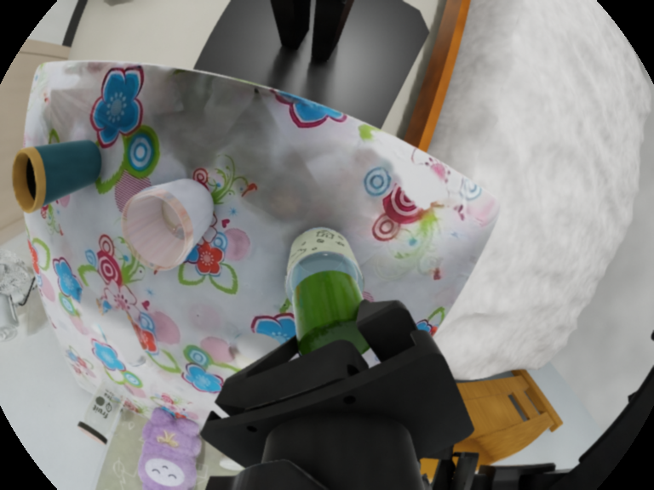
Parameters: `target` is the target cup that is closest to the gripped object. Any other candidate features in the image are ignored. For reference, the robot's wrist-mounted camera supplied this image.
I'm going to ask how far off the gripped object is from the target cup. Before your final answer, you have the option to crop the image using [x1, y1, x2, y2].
[230, 200, 380, 350]
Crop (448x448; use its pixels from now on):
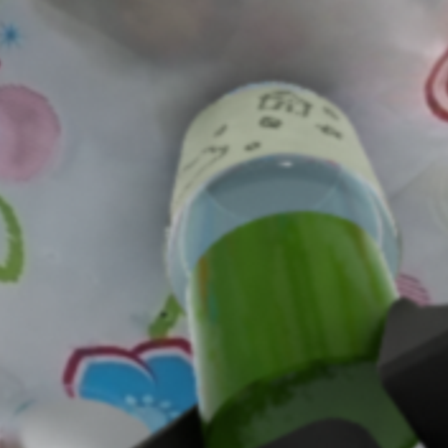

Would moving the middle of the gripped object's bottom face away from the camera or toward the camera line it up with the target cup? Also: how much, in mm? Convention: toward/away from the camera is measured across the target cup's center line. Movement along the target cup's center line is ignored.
Away, 4 mm

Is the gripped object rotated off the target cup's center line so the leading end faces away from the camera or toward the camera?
Toward

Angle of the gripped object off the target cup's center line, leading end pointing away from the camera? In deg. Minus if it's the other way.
-9.9

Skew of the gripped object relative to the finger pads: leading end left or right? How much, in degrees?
Right, 0.6°

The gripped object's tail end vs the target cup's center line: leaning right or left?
Right

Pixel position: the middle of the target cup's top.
(284, 268)

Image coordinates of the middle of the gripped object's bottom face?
(287, 290)

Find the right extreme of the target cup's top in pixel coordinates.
(397, 251)

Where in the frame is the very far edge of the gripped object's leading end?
(295, 353)

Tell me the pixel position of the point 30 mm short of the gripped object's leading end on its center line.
(310, 380)

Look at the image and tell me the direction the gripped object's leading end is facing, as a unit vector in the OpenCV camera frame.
[-0.17, -0.54, 0.82]

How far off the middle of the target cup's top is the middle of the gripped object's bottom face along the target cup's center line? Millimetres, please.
16 mm

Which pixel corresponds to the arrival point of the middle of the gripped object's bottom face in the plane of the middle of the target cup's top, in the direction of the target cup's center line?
(283, 257)

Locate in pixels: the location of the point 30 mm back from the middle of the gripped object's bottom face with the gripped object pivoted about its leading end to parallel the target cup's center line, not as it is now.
(298, 367)

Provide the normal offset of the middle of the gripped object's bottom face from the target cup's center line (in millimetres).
4 mm

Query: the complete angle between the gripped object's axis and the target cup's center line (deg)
10.8°
